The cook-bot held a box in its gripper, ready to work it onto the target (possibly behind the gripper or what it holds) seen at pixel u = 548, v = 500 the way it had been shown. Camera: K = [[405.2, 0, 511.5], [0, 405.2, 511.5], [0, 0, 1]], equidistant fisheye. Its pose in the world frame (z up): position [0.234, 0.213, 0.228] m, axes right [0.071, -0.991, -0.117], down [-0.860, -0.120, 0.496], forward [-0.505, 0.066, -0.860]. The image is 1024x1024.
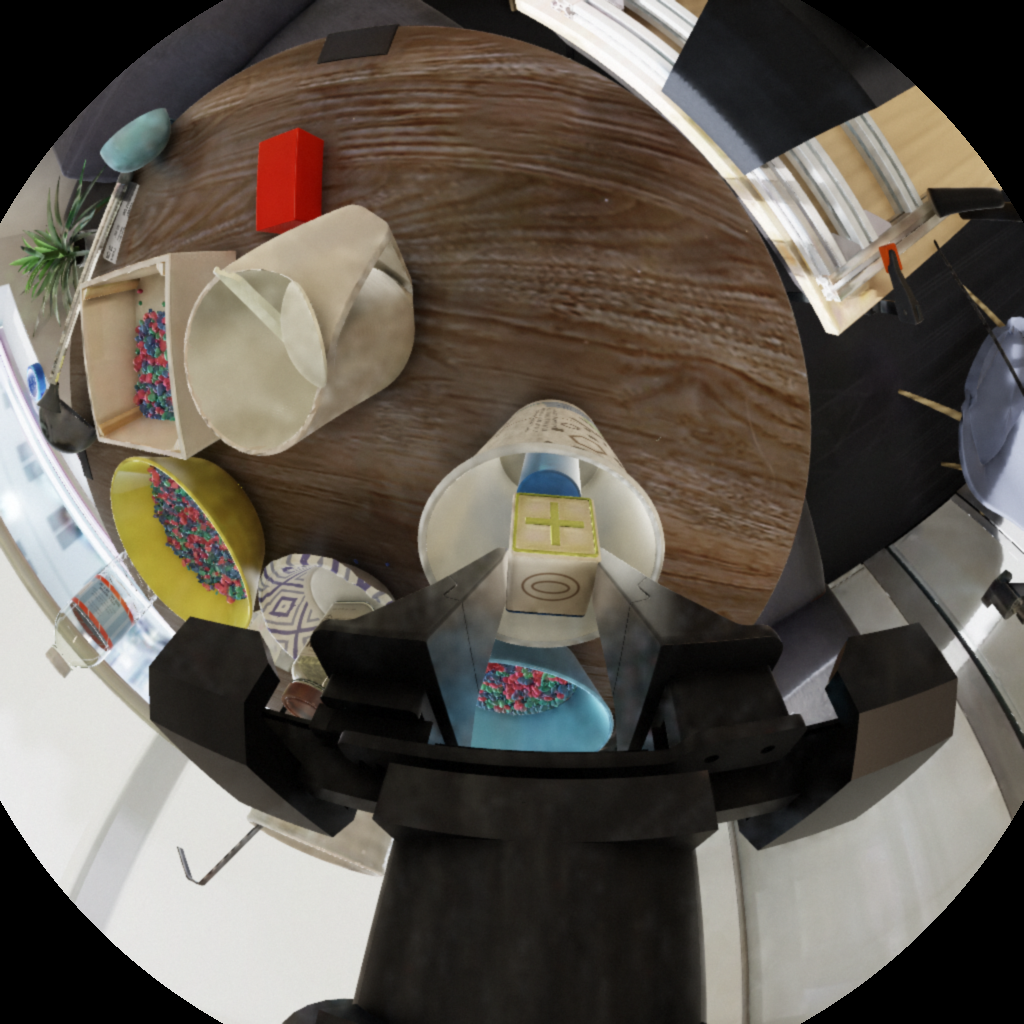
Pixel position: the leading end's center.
[549, 525]

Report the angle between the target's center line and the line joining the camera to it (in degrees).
28

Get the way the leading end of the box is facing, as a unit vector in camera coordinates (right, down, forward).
[0.08, -0.63, 0.77]

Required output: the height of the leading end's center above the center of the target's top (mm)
28.0

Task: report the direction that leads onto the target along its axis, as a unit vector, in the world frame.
[0.00, 0.00, -1.00]

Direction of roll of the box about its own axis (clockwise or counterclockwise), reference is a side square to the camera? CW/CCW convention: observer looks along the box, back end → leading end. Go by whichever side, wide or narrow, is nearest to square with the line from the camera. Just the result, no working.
clockwise

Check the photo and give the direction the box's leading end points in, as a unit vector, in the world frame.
[0.16, 0.04, -0.99]

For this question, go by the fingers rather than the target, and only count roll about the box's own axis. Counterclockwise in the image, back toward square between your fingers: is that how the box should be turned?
Yes

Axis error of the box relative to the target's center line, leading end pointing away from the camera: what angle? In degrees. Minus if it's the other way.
-10

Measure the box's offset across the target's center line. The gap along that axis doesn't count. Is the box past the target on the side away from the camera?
No

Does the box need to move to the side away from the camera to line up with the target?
Yes
